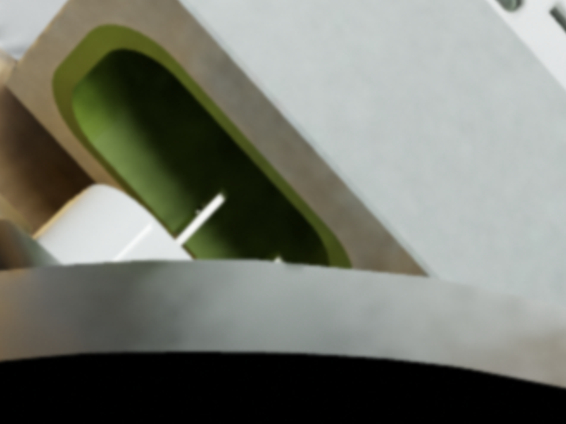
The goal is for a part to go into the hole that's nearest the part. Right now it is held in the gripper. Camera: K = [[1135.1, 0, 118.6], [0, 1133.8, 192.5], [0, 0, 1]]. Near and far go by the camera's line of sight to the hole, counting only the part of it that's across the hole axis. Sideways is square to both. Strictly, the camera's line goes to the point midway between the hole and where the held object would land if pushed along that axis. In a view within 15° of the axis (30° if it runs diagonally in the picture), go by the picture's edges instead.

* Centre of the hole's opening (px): [194, 182]
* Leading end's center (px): [250, 224]
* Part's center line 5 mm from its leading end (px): [229, 246]
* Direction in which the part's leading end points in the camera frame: [0.66, -0.65, 0.38]
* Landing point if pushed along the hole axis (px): [254, 219]
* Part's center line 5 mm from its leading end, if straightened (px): [230, 246]
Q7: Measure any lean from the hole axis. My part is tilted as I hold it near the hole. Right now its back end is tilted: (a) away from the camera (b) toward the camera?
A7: a
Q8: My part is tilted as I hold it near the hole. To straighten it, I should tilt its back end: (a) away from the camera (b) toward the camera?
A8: b
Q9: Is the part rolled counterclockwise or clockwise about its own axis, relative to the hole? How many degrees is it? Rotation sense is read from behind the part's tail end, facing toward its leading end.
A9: 0°
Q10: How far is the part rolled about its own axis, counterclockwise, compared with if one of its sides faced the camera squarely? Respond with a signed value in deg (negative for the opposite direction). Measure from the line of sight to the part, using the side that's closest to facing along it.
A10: -10
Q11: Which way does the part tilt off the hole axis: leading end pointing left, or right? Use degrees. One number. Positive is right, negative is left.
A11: 1
